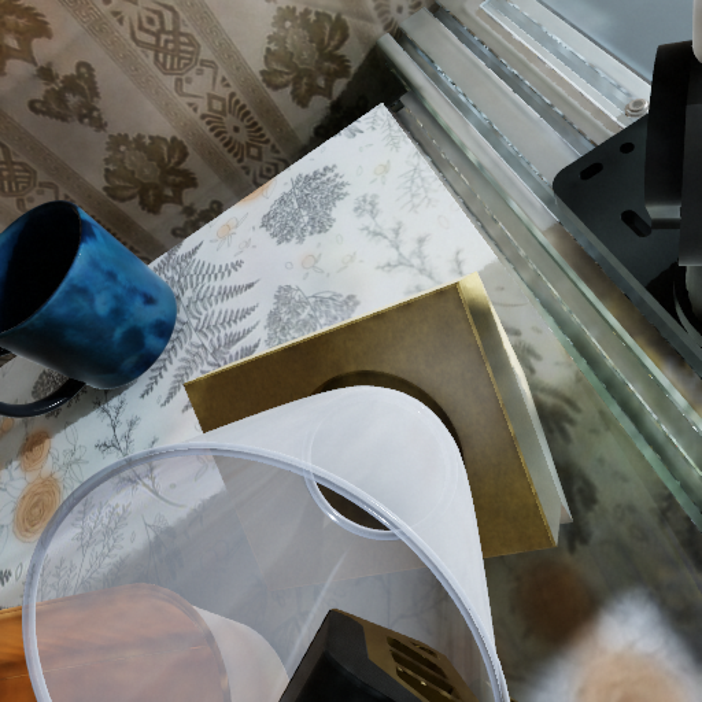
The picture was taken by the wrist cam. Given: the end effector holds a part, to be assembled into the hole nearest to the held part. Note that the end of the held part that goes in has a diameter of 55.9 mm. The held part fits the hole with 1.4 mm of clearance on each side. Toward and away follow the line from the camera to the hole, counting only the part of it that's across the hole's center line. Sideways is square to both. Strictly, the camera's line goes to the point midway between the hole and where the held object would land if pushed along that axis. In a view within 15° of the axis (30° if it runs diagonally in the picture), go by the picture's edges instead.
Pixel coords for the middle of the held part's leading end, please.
(378, 463)

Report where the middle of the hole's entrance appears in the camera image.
(374, 457)

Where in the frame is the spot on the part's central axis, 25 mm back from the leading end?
(356, 498)

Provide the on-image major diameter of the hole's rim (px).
183

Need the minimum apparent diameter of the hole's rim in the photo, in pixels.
157

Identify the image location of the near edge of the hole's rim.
(428, 394)

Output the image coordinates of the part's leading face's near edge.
(427, 405)

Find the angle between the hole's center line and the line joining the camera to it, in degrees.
31

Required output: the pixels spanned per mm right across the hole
3.1

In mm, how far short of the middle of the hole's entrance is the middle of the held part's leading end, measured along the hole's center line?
9 mm

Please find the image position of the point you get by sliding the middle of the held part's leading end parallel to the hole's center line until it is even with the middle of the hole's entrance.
(386, 453)

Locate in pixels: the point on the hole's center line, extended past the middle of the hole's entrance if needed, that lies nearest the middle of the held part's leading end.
(364, 468)

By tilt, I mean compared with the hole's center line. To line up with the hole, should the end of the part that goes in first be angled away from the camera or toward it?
toward

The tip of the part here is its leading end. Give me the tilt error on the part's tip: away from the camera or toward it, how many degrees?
Away from the camera, 5°

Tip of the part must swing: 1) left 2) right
2

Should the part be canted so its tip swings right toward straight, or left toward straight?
Right

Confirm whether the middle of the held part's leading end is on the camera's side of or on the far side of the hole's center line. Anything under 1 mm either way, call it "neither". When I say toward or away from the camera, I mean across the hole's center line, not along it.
camera's side

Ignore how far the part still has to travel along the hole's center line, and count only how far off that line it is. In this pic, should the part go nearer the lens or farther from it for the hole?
Farther
